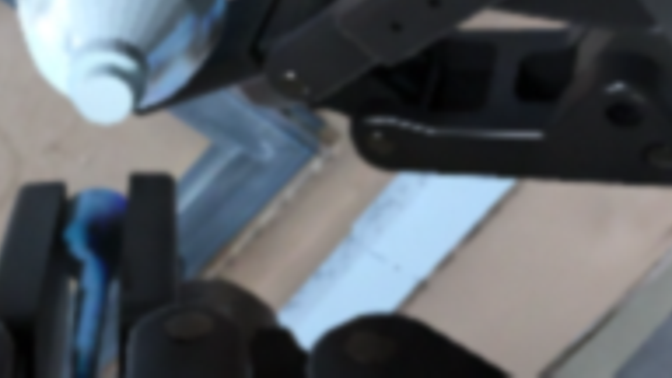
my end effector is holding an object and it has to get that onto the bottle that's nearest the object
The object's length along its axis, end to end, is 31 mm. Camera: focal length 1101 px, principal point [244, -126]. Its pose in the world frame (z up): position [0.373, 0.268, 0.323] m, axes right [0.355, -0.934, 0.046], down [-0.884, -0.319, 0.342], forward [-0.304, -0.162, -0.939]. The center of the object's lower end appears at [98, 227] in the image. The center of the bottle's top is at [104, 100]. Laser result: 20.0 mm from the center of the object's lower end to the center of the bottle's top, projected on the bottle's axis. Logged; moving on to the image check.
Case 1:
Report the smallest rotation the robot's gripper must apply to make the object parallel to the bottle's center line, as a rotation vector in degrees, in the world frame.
[1, -4, 0]
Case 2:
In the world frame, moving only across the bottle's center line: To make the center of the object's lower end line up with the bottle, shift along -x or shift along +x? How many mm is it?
+x, 8.4 mm
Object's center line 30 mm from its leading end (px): [79, 373]
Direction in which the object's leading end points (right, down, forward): [-0.05, -0.27, 0.96]
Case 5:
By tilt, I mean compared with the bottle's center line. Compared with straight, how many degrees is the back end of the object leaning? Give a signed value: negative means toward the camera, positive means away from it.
-4°
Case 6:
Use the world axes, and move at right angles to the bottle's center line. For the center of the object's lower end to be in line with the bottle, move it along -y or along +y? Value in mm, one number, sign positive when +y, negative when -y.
3.5
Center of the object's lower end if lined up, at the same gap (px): [94, 174]
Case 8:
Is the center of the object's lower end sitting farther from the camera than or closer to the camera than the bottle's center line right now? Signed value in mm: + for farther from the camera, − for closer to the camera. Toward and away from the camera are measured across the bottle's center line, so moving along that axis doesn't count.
9.0
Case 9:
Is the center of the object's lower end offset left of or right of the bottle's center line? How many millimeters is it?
Right, 1.6 mm
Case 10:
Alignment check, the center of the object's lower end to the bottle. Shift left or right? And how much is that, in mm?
Left, 1.6 mm
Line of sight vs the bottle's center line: 32 deg
